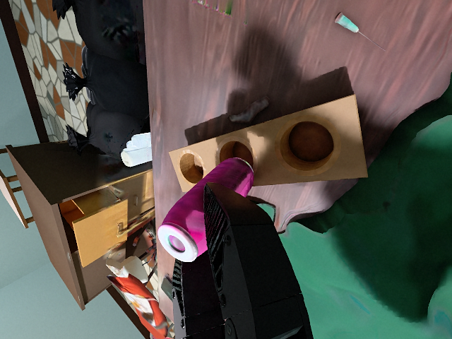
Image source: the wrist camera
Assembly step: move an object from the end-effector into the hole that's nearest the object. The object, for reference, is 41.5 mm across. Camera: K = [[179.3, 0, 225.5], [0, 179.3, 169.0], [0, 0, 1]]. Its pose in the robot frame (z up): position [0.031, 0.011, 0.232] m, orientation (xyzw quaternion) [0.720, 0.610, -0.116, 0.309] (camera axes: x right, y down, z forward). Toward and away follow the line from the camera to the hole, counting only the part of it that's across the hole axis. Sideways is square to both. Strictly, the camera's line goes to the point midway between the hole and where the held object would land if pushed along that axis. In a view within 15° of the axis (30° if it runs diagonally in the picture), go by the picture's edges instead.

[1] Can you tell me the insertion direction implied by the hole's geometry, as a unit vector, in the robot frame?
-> [0.00, 0.00, -1.00]

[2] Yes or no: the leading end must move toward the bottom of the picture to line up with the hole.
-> no

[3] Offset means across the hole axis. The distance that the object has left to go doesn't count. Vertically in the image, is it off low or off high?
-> Low

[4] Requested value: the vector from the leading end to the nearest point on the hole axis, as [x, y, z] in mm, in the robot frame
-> [-12.6, -5.3, 0.0]

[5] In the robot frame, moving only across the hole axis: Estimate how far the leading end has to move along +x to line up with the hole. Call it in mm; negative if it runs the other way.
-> -12.6

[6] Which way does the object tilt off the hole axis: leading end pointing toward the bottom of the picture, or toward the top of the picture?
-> up

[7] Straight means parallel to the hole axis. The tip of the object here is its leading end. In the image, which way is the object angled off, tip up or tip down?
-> Tip up

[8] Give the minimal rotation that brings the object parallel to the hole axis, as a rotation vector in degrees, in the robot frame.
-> [6, -7, 0]

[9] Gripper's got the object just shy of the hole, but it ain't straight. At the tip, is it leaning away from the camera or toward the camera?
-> Away
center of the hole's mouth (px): [235, 160]
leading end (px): [237, 173]
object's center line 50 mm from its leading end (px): [216, 197]
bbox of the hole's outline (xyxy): [219, 140, 253, 178]
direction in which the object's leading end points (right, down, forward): [0.43, -0.42, 0.80]
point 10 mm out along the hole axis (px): [230, 162]
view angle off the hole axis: 35°
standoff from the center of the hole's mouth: 8.7 mm
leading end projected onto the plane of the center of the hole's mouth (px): [241, 170]
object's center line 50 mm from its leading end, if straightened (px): [209, 191]
